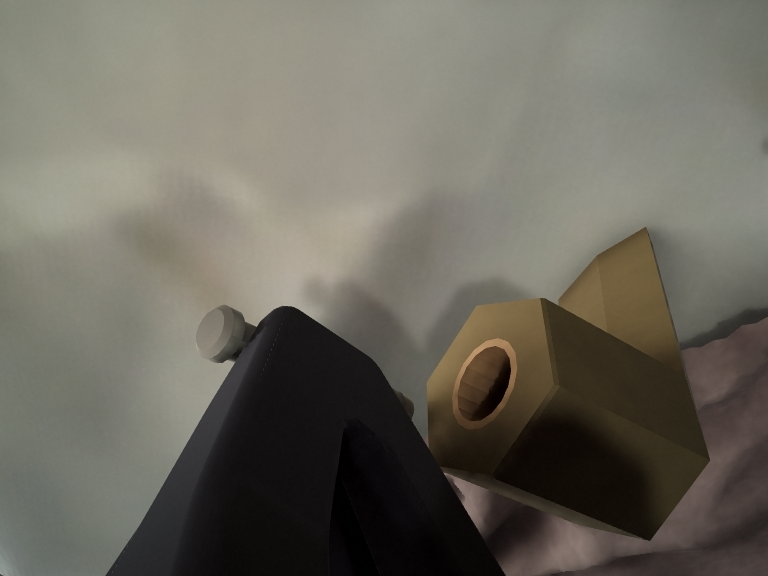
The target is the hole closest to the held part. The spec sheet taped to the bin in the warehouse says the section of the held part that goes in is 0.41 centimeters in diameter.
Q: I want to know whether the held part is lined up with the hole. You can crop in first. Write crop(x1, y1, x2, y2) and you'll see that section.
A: crop(300, 290, 580, 570)
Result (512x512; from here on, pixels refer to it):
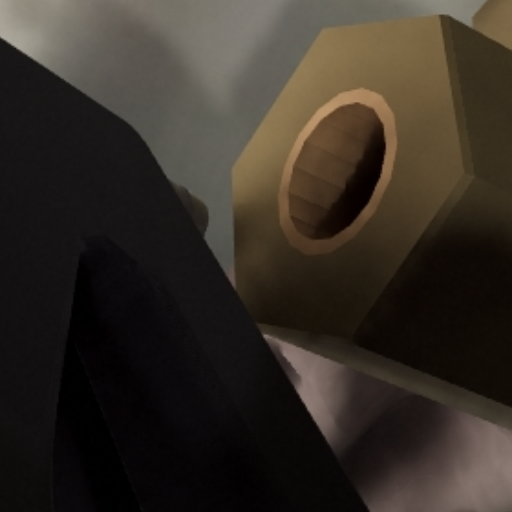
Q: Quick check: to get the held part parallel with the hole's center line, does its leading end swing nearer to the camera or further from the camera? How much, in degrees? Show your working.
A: If it were straight, the held part would be seen about 59° from end-on
It's seen about 43° from end-on
Its rear end leans 59 - 43 = 16° nearer to the camera, so its leading end points further from the camera
So: Nearer, 16 deg
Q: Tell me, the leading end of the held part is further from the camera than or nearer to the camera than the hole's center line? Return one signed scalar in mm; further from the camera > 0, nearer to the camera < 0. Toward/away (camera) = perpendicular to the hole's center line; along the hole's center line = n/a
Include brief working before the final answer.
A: Leading end at [187, 222], hole at [335, 170]
Gap along the axis ≈ 2.9 mm
Pushed straight in, it lands at [222, 237]
Its miss has a component of 77.1 px further from the camera
Scale that way ≈ 8.64 px/mm
Offset = 77.1 / 8.64 = 8.9 mm
So: +8.9
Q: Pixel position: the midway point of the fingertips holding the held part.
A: [22, 132]
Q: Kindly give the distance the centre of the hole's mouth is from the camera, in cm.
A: 9.2 cm
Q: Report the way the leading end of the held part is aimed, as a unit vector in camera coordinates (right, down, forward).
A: [0.64, 0.37, 0.67]
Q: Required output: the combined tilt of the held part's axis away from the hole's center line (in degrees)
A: 17 deg
